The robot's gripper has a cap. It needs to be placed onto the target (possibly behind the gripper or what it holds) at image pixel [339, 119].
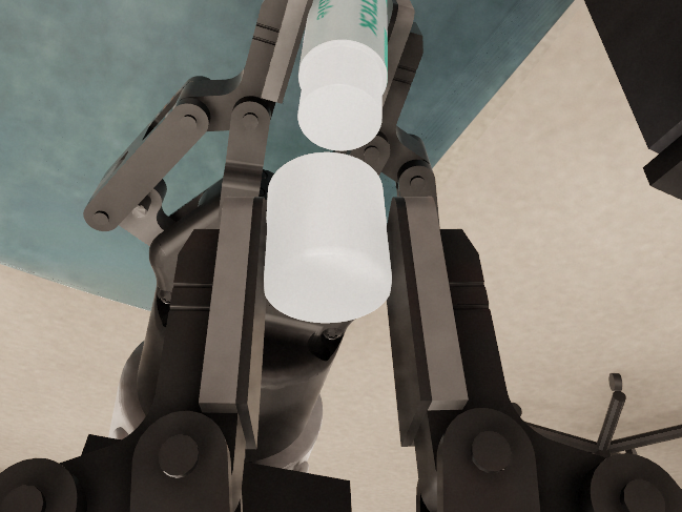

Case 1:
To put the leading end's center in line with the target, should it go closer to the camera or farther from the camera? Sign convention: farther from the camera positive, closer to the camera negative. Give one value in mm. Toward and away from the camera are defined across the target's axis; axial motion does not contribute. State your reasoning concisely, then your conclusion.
Leading end at (325, 193), target at (339, 119)
Gap along the axis ≈ 28.3 mm
Pushed straight on, it lands at (332, 107)
Its miss has a component of 12.2 px closer to the camera
Scale that way ≈ 3.31 px/mm
Offset = 12.2 / 3.31 = 3.7 mm
Final answer: 3.7

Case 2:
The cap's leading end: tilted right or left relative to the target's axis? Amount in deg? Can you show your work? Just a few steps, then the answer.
Leading end at (325, 193)
20 mm back along its center line: (327, 273)
If it were straight, that would be at (318, 270)
The difference has a component of 8.9 px right
At about 5.44 px/mm, that's 8.9 / 5.44 = 1.6 mm
Its tail end leans asin(1.6 / 20) = 5° that way, so its leading end points left
Final answer: Left, 5 degrees

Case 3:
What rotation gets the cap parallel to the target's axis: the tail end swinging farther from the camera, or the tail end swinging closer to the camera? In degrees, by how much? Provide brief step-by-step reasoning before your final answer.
Leading end at (325, 193)
20 mm back along its center line: (327, 273)
If it were straight, that would be at (318, 270)
The difference has a component of 1.8 px farther from the camera
At about 3.3 px/mm, that's 1.8 / 3.3 = 0.5 mm
Its tail end leans asin(0.5 / 20) = 1° that way, so its leading end points closer to the camera
Final answer: Closer, 1 degree

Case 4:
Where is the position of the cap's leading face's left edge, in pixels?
(267, 191)

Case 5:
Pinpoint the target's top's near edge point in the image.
(342, 85)

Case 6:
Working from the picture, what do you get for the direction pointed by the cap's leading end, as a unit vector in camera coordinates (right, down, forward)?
[-0.02, -0.74, 0.67]

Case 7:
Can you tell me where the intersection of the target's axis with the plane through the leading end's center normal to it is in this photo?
(333, 205)
